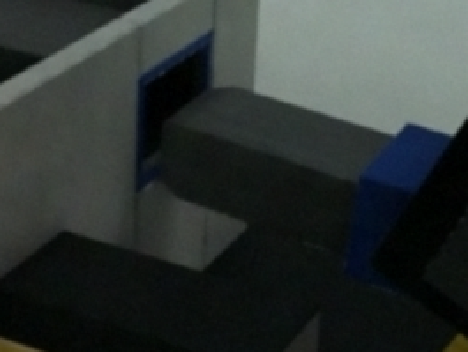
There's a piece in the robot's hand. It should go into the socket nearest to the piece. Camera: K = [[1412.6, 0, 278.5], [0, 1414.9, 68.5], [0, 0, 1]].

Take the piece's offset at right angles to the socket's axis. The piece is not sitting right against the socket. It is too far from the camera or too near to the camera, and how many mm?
Too near to the camera, by 2.1 mm.
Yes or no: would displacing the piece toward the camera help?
No
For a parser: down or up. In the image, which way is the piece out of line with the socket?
down
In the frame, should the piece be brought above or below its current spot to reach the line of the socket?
Above
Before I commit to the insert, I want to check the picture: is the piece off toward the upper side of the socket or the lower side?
It's off toward the lower side in the picture.
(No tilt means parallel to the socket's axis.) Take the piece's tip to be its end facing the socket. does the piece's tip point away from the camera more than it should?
no
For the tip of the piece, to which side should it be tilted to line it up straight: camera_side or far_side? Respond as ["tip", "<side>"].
["tip", "far_side"]
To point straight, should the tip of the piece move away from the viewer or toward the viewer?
away
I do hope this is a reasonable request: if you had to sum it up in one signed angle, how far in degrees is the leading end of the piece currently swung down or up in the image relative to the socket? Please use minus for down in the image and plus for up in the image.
+3°
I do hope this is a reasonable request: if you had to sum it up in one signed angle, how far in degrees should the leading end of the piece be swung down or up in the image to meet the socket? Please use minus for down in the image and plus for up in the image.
-3°
